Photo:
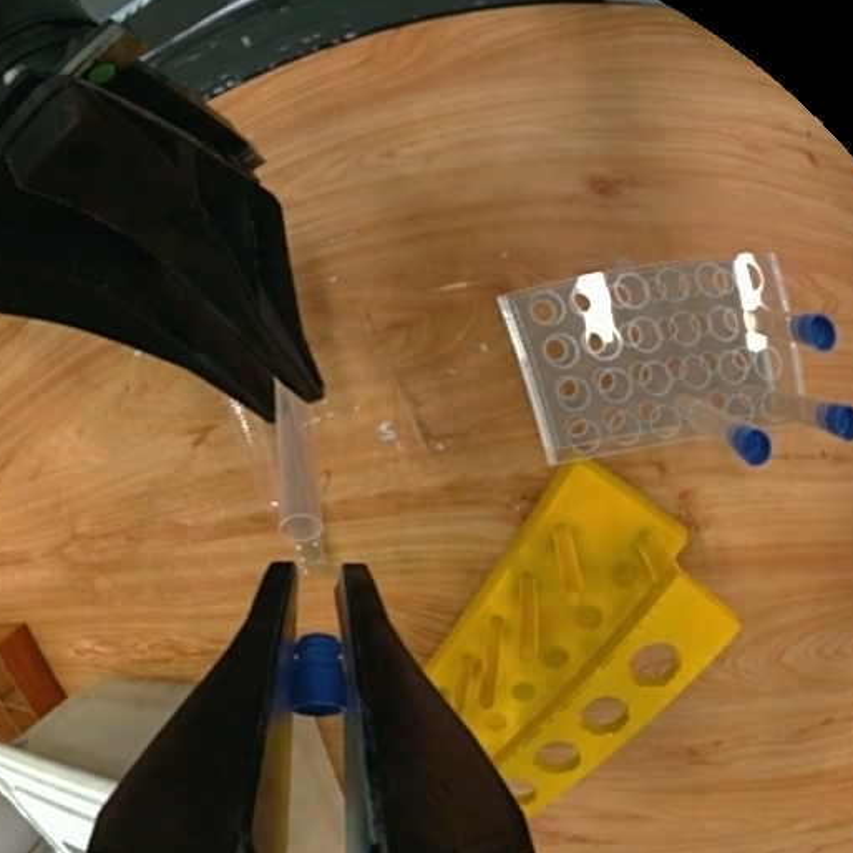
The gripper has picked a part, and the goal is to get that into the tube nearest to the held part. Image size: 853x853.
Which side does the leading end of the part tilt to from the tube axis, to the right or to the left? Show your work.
Leading end at (318, 640)
10 mm back along its center line: (318, 681)
If it were straight, that would be at (321, 681)
The difference has a component of 3.1 px to the left
At about 4.46 px/mm, that's 3.1 / 4.46 = 0.7 mm
Its rear end leans asin(0.7 / 10) = 4° that way, so its leading end points to the right
=> Right
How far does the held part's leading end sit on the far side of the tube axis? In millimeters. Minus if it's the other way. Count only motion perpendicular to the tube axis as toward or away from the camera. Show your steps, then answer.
Leading end at (318, 640), tube at (301, 528)
Gap along the axis ≈ 35.2 mm
Pushed straight in, it lands at (308, 518)
Its miss has a component of 9.5 px nearer to the camera
Scale that way ≈ 2.2 px/mm
Offset = 9.5 / 2.2 = 4.3 mm
=> -4.3
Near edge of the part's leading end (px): (317, 630)
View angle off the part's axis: 68°
